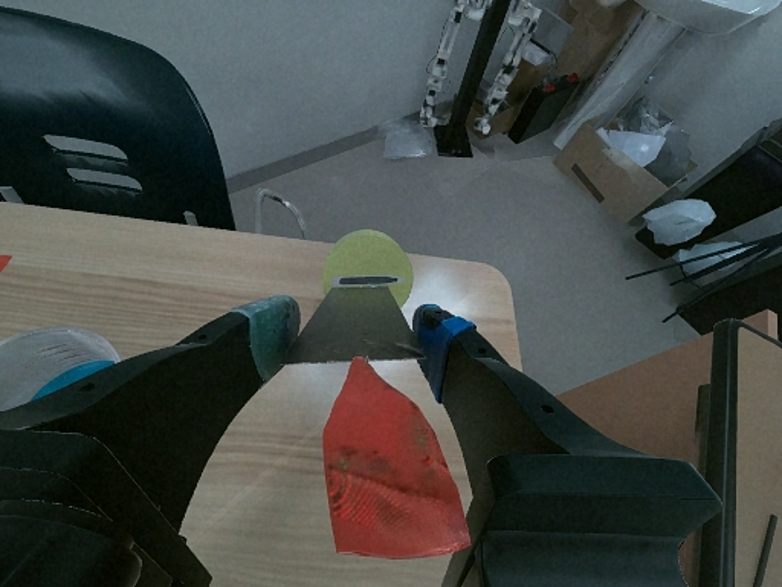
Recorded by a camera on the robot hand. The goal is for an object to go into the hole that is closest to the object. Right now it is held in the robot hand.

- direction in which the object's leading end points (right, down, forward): [-0.11, -0.16, 0.98]
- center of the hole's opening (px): (368, 280)
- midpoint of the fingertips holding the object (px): (359, 301)

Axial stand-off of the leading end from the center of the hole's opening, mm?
Can't tell exactly from this far: roughly 1 to 28 mm. A closer look would help.

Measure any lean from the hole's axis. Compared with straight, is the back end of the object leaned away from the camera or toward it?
Toward the camera

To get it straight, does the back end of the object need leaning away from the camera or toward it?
Away from the camera
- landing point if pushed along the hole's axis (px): (359, 280)
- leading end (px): (359, 287)
